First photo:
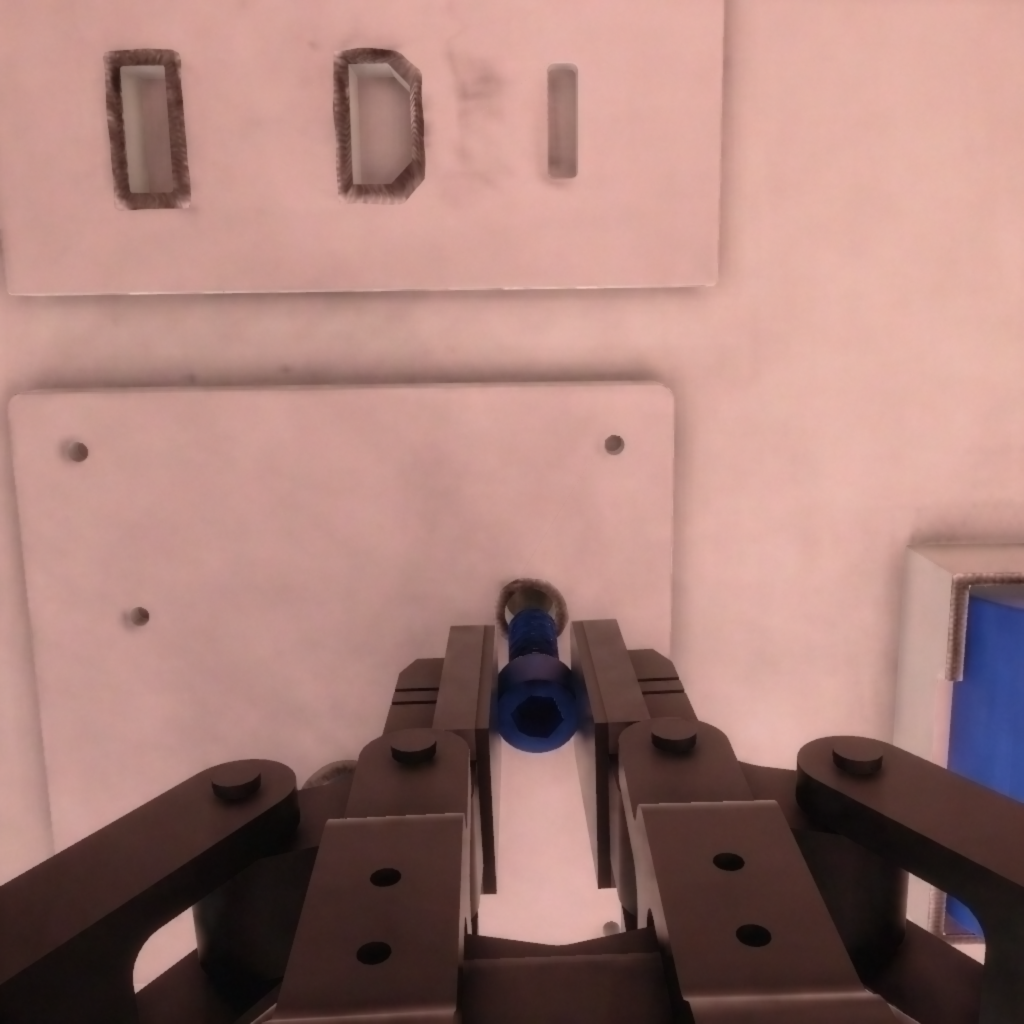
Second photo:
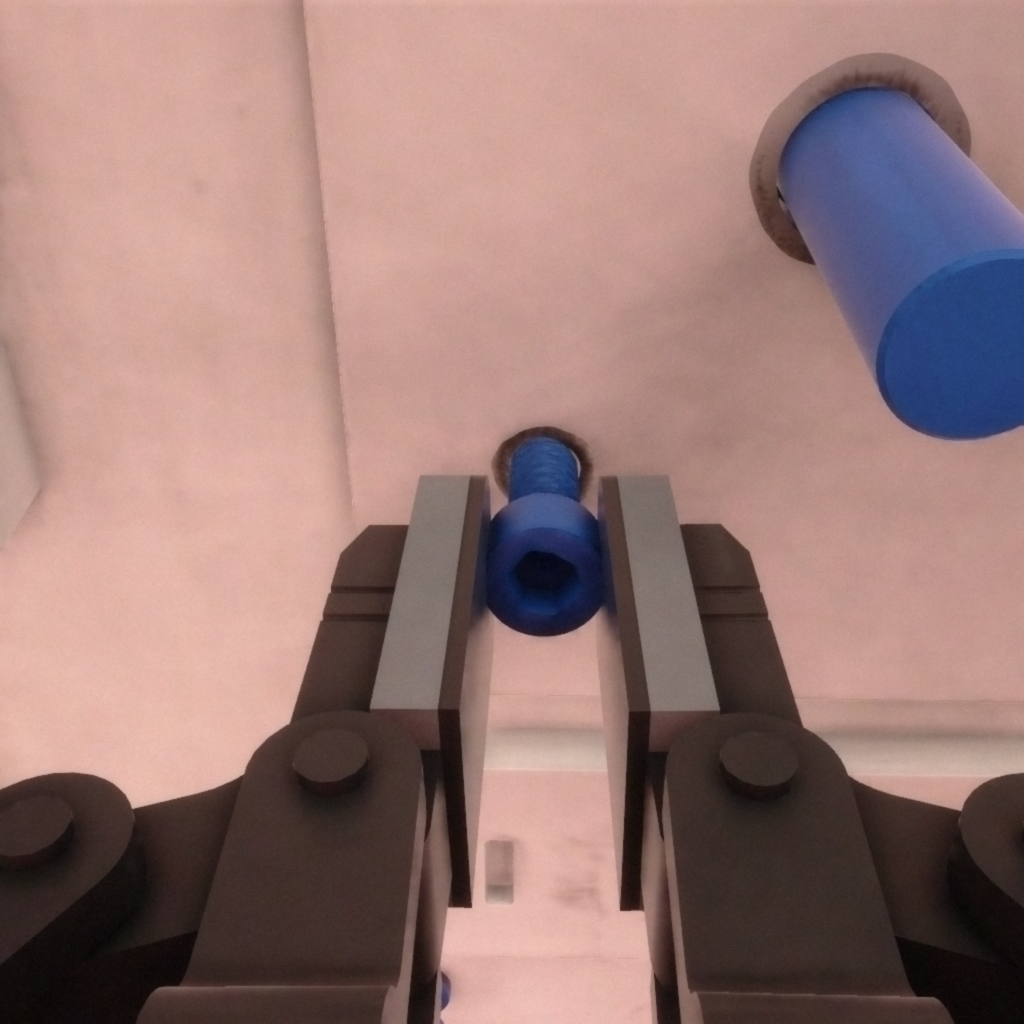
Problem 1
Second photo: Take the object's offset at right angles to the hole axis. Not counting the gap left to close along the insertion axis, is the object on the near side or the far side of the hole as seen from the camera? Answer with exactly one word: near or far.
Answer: near
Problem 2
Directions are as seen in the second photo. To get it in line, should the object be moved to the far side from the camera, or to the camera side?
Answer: To the far side from the camera, 2.0 mm.
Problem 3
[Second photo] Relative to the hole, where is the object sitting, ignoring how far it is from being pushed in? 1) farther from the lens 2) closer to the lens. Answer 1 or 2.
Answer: 2
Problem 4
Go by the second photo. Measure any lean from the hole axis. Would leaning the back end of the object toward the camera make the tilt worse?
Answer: Yes
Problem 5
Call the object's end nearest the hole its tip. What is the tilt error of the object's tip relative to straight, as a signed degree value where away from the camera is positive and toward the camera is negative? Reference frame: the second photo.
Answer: +10°
